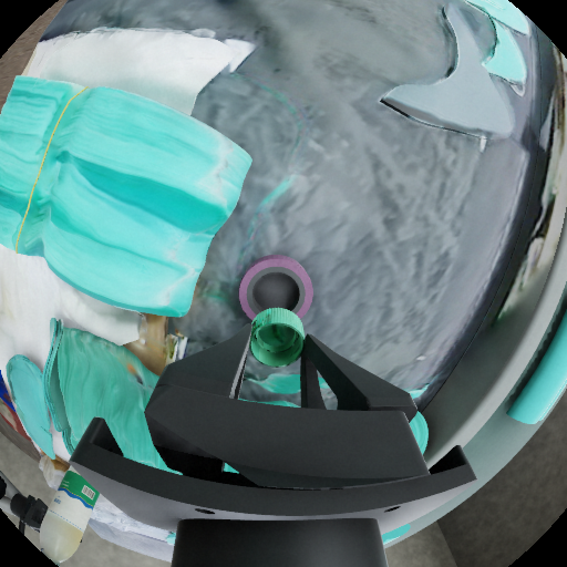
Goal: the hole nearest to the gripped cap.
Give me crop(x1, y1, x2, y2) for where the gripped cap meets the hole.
crop(190, 250, 310, 370)
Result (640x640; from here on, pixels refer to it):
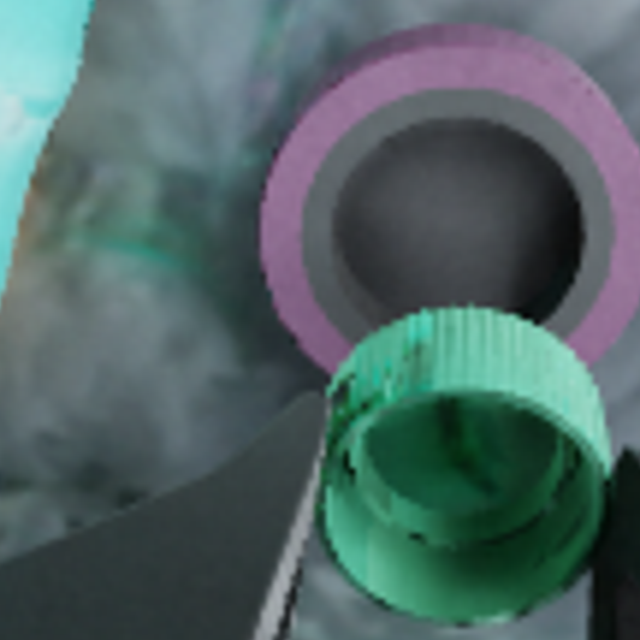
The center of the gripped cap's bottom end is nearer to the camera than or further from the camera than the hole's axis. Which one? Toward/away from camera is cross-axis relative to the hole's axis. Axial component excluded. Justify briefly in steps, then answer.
Leading end at [461, 426], hole at [457, 240]
Gap along the axis ≈ 33.5 mm
Pushed straight in, it lands at [451, 309]
Its miss has a component of 68.1 px further from the camera
Scale that way ≈ 6.91 px/mm
Offset = 68.1 / 6.91 = 9.9 mm
So: Further
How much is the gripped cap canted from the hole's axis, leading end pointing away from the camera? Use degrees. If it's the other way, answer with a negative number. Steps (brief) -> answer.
Leading end at [461, 426]
10 mm back along its center line: [462, 476]
If it were straight, that would be at [465, 471]
The difference has a component of 5.4 px further from the camera
At about 8.08 px/mm, that's 5.4 / 8.08 = 0.7 mm
Its rear end leans asin(0.7 / 10) = 4° that way, so its leading end points nearer to the camera
So: -4
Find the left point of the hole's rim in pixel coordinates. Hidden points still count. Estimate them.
[330, 252]
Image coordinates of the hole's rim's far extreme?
[469, 355]
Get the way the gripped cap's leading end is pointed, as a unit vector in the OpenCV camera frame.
[-0.04, -0.37, 0.93]
